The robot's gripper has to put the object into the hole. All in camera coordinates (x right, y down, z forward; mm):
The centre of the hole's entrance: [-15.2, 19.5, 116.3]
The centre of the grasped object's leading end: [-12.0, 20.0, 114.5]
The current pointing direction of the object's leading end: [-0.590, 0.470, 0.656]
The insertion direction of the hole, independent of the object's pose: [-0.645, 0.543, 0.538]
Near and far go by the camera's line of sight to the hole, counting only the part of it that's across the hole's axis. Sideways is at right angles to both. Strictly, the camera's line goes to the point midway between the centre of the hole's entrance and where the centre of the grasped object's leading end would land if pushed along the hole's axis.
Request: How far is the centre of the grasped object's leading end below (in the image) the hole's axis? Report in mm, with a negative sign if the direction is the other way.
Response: 2.5
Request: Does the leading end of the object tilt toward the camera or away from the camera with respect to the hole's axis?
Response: away
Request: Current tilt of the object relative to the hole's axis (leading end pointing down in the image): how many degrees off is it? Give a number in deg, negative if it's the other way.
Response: -2
